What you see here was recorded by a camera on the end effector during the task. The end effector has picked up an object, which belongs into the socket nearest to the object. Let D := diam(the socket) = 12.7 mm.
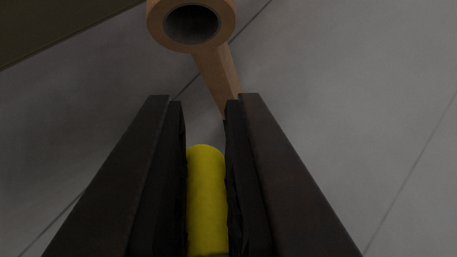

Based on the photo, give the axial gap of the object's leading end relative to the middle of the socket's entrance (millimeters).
30.9 mm
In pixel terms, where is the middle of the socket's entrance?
[192, 24]
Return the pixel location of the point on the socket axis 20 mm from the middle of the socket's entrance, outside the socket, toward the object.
[196, 94]
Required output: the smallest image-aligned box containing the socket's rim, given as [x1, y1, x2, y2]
[165, 4, 218, 42]
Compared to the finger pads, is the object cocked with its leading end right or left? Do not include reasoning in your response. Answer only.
Left
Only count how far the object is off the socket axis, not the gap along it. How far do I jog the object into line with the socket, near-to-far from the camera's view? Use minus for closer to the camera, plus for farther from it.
-3.7 mm
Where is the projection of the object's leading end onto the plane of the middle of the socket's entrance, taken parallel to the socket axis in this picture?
[191, 35]
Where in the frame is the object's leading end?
[199, 147]
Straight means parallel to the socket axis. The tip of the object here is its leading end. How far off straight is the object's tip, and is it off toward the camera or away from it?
3°, away from the camera
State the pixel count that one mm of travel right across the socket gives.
4.2
